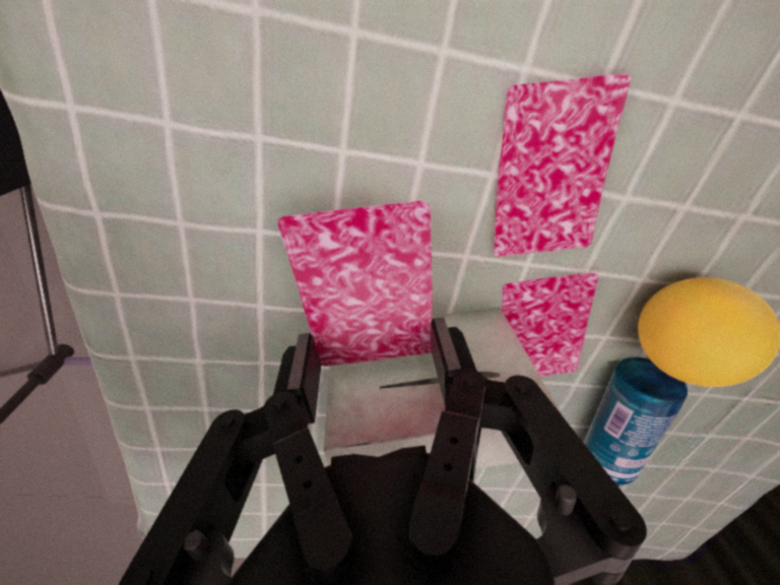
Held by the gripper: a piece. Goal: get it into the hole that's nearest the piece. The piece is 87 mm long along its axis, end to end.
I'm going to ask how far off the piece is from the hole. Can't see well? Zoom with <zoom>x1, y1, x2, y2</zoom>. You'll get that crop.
<zoom>190, 70, 610, 490</zoom>
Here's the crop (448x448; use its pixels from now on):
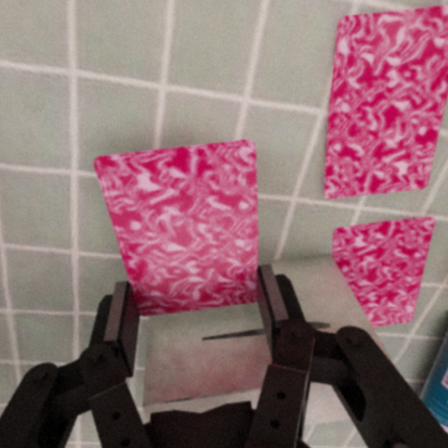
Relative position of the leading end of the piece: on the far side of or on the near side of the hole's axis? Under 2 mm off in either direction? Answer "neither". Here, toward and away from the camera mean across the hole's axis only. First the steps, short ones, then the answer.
Leading end at (199, 309), hole at (265, 330)
Gap along the axis ≈ 11.7 mm
Pushed straight in, it lands at (202, 327)
Its miss has a component of 8.7 px to the far side
Scale that way ≈ 1.52 px/mm
Offset = 8.7 / 1.52 = 5.7 mm
Final answer: far side
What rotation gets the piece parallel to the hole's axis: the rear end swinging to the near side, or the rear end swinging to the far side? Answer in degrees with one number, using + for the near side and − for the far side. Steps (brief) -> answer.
Leading end at (199, 309)
50 mm back along its center line: (187, 230)
If it were straight, that would be at (185, 221)
The difference has a component of 8.3 px to the near side
At about 1.3 px/mm, that's 8.3 / 1.3 = 6.4 mm
Its rear end leans asin(6.4 / 50) = 7° that way, so its leading end points to the far side
Final answer: -7
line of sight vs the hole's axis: 43°
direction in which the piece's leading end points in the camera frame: [0.07, 0.75, 0.65]
